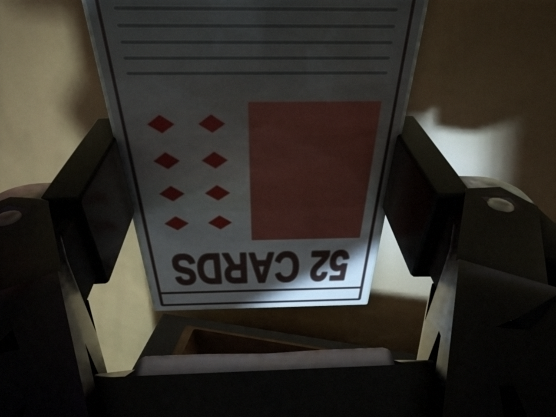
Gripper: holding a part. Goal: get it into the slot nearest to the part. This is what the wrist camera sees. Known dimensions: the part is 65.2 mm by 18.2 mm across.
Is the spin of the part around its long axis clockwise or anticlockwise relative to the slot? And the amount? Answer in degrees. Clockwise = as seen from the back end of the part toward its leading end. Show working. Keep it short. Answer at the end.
Across its leading end, its midline runs from [159, 289] to [361, 284]
Matched to the slot, that would run from [166, 272] to [364, 302]
So it's rolled about 14° anticlockwise
Final answer: anticlockwise, 14°
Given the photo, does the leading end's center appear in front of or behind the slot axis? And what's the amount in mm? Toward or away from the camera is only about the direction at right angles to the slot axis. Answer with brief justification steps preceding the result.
Leading end at [261, 287], slot at [272, 364]
Gap along the axis ≈ 32.1 mm
Pushed straight in, it lands at [263, 349]
Its miss has a component of 14.7 px away from the viewer
Scale that way ≈ 2.4 px/mm
Offset = 14.7 / 2.4 = 6.1 mm
Final answer: behind, 6.1 mm
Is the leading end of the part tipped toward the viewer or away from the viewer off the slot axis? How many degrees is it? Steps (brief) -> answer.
If it were straight, the part would be seen about 45° from end-on
It's seen about 44° from end-on
Its back end leans 45 - 44 = 1° toward the viewer, so its leading end points away from the viewer
Final answer: away, 1°
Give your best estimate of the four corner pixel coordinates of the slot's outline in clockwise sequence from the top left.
[193, 328], [367, 357], [366, 407], [174, 371]
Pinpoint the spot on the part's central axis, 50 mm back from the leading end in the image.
[259, 146]
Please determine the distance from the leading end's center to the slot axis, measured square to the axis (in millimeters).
6.8 mm
